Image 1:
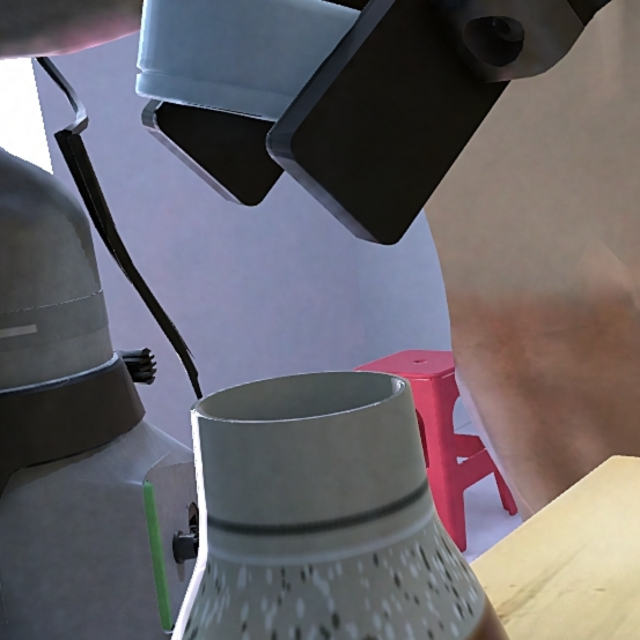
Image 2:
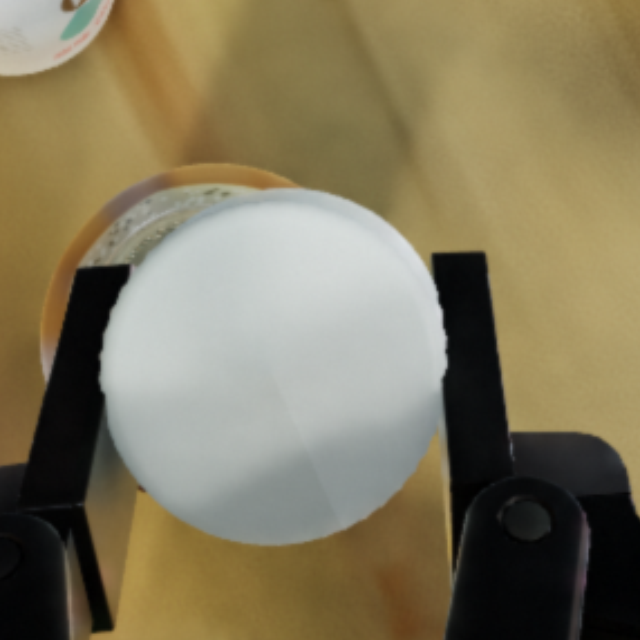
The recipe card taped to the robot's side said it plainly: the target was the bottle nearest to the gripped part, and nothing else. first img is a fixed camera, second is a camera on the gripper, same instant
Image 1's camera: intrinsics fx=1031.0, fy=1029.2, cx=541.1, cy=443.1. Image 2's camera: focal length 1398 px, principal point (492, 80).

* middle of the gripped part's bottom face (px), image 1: (274, 120)
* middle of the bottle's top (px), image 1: (302, 394)
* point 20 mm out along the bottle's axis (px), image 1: (284, 259)
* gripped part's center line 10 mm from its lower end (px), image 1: (281, 50)
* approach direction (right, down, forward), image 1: [0.06, 0.96, 0.28]
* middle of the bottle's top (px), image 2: (203, 311)
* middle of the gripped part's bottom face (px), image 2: (286, 348)
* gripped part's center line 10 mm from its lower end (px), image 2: (278, 364)
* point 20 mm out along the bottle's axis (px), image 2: (198, 303)
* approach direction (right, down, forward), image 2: [-0.16, 0.21, 0.96]
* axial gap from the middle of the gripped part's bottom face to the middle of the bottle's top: 39 mm
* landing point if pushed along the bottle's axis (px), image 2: (280, 356)
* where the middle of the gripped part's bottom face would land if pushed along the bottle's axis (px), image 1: (308, 375)
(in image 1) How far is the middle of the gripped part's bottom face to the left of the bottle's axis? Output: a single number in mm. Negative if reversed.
-1
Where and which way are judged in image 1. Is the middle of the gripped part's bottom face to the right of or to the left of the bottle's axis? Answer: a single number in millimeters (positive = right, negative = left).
1
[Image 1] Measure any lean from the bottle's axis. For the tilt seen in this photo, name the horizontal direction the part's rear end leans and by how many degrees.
Right, 14°
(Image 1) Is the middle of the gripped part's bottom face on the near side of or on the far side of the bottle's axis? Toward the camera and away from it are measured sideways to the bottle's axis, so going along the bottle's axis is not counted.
far side
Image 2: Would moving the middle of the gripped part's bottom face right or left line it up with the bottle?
left
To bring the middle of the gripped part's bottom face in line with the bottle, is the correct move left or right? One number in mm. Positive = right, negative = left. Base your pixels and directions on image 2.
-12
